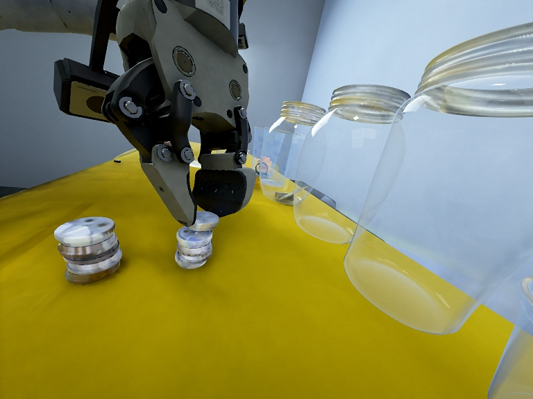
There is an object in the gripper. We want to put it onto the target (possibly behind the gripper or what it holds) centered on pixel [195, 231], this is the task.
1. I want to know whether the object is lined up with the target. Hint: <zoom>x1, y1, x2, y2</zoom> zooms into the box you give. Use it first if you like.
<zoom>140, 190, 240, 290</zoom>
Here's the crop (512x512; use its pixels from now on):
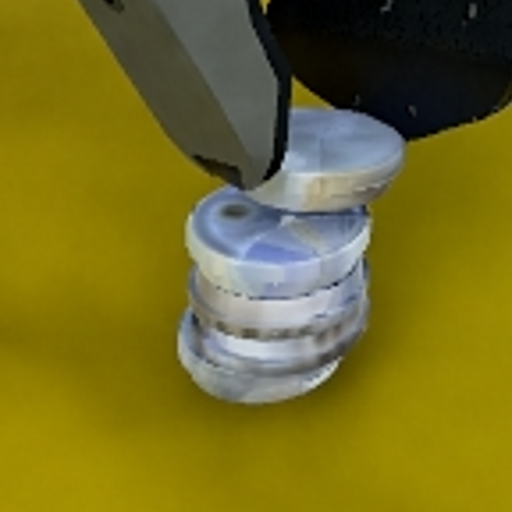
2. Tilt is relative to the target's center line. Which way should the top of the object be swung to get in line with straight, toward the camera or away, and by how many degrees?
Toward the camera, 3°
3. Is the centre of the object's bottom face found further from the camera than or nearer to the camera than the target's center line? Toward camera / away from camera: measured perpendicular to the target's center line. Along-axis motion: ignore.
further
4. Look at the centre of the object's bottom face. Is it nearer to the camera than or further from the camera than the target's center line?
further
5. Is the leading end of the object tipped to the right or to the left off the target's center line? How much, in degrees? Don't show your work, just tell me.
0 degrees
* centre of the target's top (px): [283, 214]
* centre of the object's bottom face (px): [315, 176]
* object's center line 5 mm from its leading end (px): [318, 146]
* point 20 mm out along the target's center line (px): [291, 96]
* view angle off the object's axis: 64 degrees
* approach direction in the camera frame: [-0.20, 0.92, 0.33]
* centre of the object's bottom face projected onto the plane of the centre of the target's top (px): [313, 203]
